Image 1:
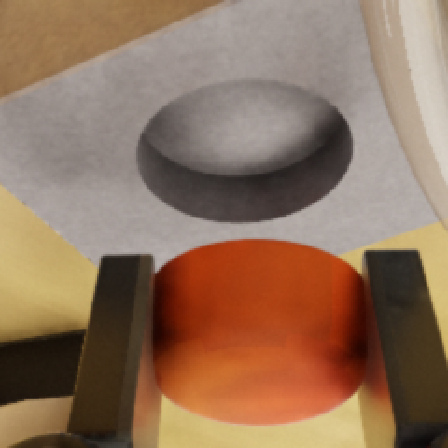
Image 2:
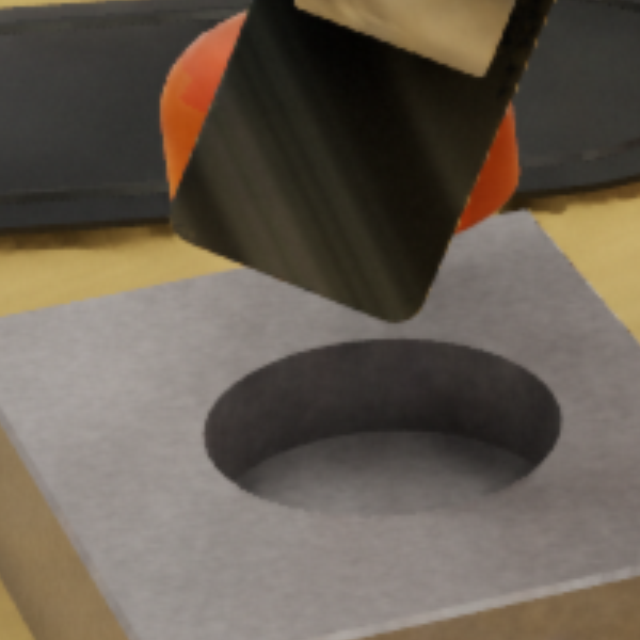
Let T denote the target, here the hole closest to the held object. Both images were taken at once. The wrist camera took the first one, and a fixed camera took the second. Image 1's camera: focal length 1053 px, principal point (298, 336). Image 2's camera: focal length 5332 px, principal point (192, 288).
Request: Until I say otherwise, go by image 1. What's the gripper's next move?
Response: Tilt the held object's rear end 5.2 degrees right and 4.0 degrees toward the camera, pivoting on its leading end. Shift the held object 2.0 mm toward the camera. Then guide it straight in.
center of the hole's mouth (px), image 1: (245, 157)
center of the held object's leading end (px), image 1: (259, 294)
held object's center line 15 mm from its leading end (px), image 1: (257, 396)
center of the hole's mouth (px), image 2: (382, 425)
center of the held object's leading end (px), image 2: (346, 198)
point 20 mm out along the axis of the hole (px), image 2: (371, 221)
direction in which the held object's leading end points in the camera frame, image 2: [0.12, 0.92, 0.38]
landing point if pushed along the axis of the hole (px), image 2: (359, 426)
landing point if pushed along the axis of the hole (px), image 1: (247, 166)

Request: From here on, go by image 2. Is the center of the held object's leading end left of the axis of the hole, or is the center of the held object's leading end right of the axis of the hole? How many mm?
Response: left, 2.0 mm
